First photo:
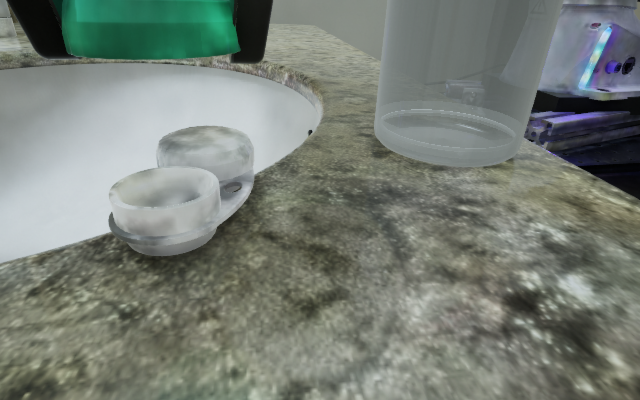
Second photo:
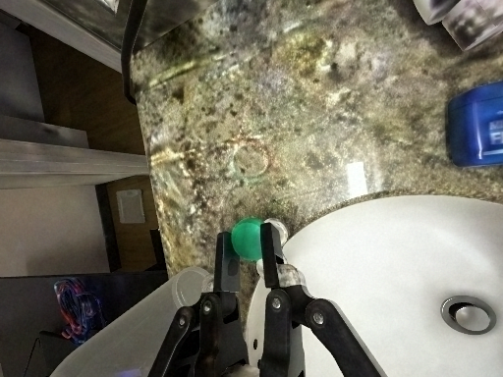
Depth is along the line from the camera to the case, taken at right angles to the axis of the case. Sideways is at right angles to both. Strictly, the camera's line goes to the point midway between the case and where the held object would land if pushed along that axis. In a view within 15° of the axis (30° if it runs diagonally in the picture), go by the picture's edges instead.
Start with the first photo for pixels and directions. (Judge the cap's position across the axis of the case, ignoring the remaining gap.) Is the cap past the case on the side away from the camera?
No
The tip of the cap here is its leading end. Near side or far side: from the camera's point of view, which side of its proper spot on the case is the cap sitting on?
Near side
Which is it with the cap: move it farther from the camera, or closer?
Move it farther from the camera, 12.1 mm.
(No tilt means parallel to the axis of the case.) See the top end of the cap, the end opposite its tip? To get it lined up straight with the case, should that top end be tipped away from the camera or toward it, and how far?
Toward the camera, 2 degrees.
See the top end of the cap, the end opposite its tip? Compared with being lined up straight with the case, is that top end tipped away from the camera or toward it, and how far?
Away from the camera, 2 degrees.
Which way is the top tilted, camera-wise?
Away from the camera.
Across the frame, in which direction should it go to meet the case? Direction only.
left
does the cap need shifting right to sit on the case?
no
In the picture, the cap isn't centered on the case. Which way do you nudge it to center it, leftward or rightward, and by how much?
Leftward, 3.2 mm
